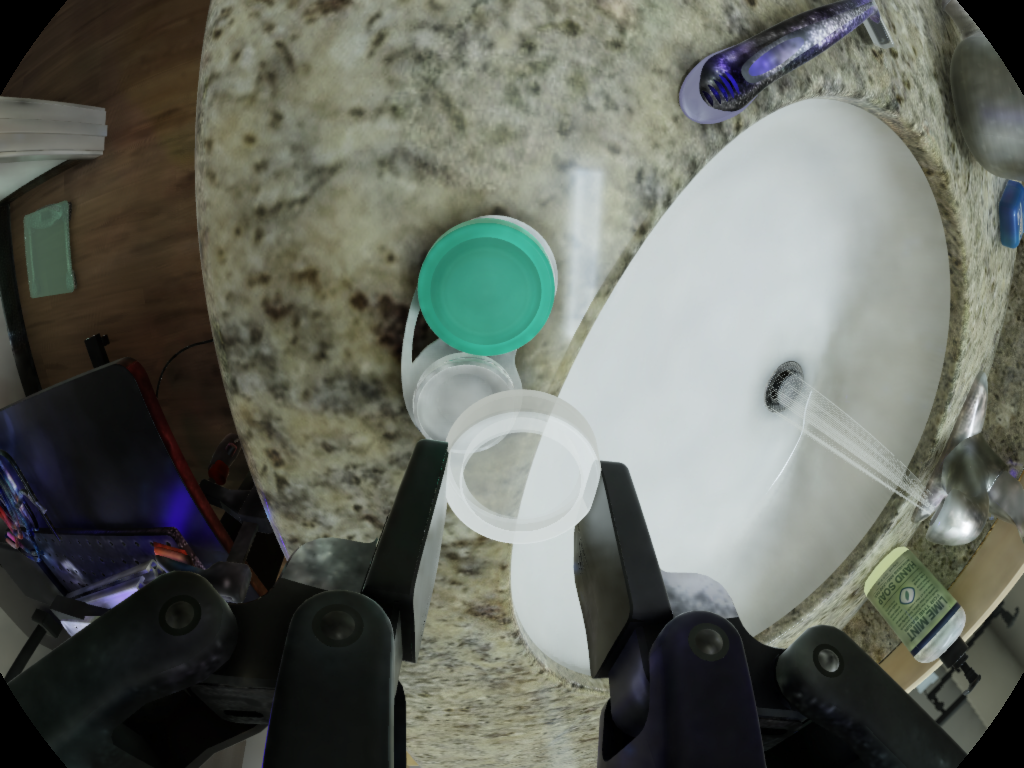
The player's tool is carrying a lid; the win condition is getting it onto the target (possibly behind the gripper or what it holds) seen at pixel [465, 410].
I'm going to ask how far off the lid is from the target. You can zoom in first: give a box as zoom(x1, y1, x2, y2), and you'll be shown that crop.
zoom(350, 250, 650, 550)
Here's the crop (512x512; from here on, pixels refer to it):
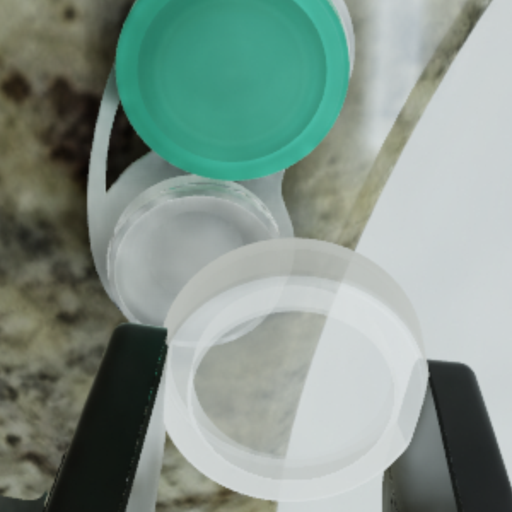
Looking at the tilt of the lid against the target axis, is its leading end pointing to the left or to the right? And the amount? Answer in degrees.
7.6° right
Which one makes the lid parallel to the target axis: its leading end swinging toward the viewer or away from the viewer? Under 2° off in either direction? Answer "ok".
toward
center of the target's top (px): [197, 273]
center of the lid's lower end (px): [291, 362]
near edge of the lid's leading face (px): [273, 238]
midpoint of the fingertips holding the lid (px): [283, 409]
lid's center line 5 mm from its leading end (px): [292, 383]
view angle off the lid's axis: 29.8°
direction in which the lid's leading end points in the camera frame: [0.00, -0.32, 0.95]
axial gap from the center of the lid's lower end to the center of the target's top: 24.5 mm
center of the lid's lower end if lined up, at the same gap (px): [207, 371]
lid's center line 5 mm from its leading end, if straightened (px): [299, 387]
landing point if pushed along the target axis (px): [264, 267]
